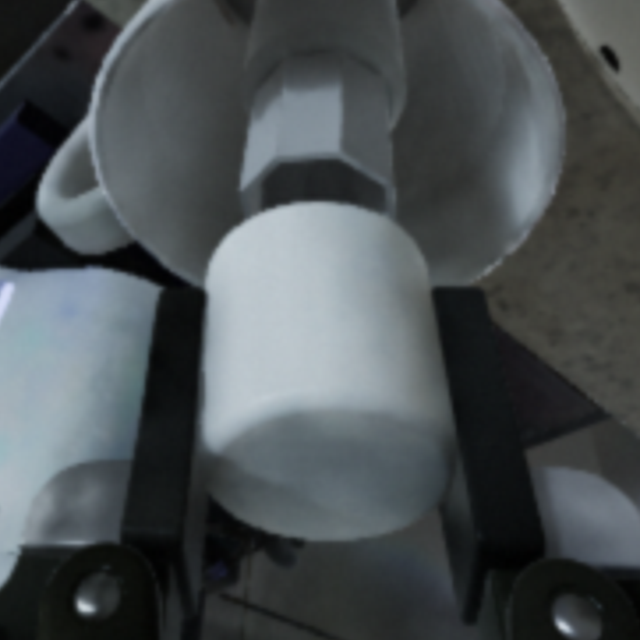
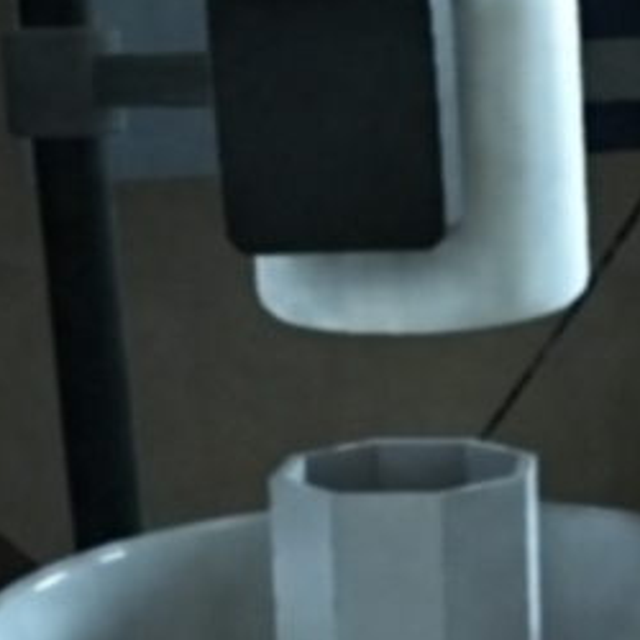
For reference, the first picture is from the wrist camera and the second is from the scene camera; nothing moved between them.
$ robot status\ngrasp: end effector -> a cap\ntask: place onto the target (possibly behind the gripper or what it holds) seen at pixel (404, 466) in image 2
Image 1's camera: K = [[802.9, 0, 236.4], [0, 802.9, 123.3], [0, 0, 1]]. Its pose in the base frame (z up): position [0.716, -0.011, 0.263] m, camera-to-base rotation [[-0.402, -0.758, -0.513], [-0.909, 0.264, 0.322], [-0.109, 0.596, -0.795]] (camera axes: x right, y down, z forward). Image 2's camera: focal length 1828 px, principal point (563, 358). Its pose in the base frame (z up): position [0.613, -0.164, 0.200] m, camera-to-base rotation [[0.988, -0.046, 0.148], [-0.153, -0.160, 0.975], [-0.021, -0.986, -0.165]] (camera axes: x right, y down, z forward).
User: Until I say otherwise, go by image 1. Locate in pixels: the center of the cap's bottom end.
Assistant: (315, 275)
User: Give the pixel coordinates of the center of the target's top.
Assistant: (318, 212)
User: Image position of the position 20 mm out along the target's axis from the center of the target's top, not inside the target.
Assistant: (314, 298)
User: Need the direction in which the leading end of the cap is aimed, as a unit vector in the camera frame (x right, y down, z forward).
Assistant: [0.04, -0.59, 0.80]
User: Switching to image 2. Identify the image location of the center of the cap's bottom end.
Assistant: (424, 300)
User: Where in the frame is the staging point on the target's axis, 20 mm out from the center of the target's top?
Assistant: (397, 279)
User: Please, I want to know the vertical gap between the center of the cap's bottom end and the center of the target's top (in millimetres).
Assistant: 18
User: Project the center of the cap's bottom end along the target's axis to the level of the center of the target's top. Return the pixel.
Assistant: (430, 466)
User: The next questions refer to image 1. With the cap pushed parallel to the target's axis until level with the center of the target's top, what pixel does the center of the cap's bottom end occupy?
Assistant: (318, 200)
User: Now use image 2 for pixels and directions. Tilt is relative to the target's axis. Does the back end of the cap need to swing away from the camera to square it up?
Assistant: Yes
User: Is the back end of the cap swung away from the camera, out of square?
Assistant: No
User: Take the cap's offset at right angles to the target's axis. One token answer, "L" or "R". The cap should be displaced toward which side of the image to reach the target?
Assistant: L
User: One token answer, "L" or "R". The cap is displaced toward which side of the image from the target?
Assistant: R
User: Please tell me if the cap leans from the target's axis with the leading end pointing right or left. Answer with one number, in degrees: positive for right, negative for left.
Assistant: 1
